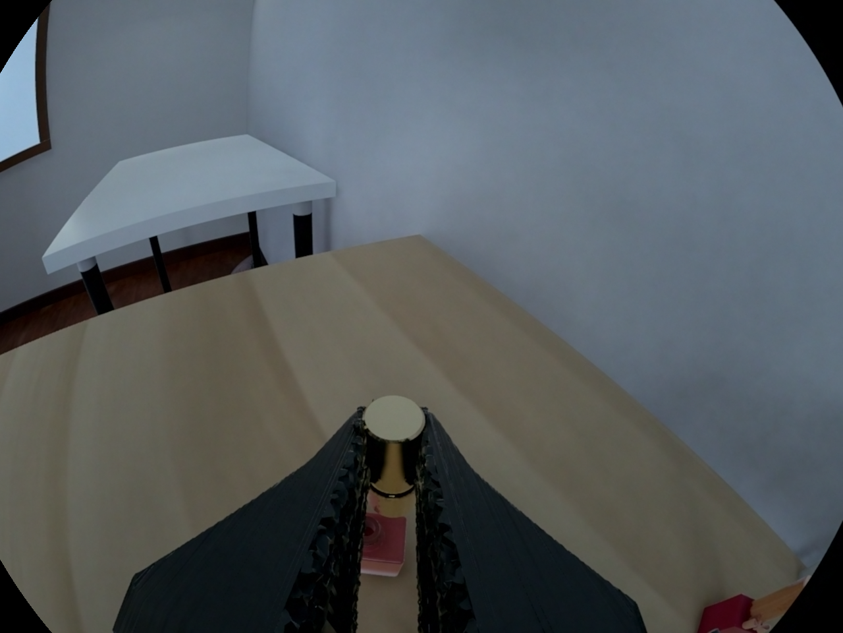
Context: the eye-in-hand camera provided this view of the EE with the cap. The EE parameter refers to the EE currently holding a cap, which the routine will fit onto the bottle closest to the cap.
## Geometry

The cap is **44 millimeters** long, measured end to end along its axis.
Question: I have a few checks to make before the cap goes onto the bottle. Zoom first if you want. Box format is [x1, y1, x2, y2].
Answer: [320, 430, 460, 570]
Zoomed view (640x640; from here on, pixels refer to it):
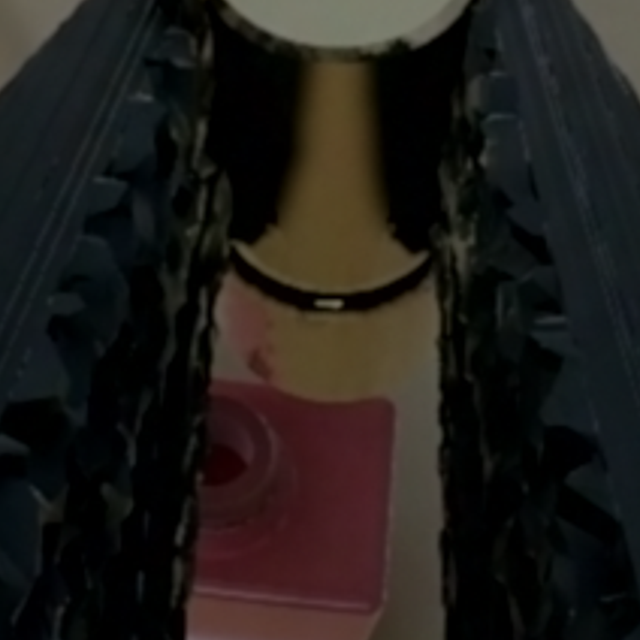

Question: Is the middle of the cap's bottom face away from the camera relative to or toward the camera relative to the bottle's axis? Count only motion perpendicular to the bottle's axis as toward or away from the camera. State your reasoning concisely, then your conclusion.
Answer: Leading end at [334, 298], bottle at [210, 448]
Gap along the axis ≈ 17.8 mm
Pushed straight on, it lands at [321, 374]
Its miss has a component of 84.8 px away from the camera
Scale that way ≈ 10.93 px/mm
Offset = 84.8 / 10.93 = 7.8 mm
Answer: Away

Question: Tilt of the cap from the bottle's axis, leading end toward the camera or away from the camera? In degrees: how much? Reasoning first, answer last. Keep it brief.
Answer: If it were straight, the cap would be seen about 22° from end-on
It's seen about 26° from end-on
Its tail end leans 26 - 22 = 4° away from the camera, so its leading end points toward the camera
Answer: Toward, 4°

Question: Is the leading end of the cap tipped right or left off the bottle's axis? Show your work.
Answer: Leading end at [334, 298]
30 mm back along its center line: [335, 81]
If it were straight, that would be at [365, 109]
The difference has a component of 31.7 px left
At about 17.14 px/mm, that's 31.7 / 17.14 = 1.8 mm
Its tail end leans asin(1.8 / 30) = 3° that way, so its leading end points right
Answer: Right

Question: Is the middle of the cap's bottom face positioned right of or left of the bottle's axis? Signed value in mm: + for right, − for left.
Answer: 8.6

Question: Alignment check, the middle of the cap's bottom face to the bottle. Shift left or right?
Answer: Left

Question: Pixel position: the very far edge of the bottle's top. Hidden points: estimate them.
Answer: [216, 392]

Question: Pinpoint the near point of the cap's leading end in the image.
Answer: [328, 401]

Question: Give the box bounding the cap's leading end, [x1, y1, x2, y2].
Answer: [218, 201, 450, 401]

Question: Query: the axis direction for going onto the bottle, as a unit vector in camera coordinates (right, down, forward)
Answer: [-0.13, 0.79, 0.60]
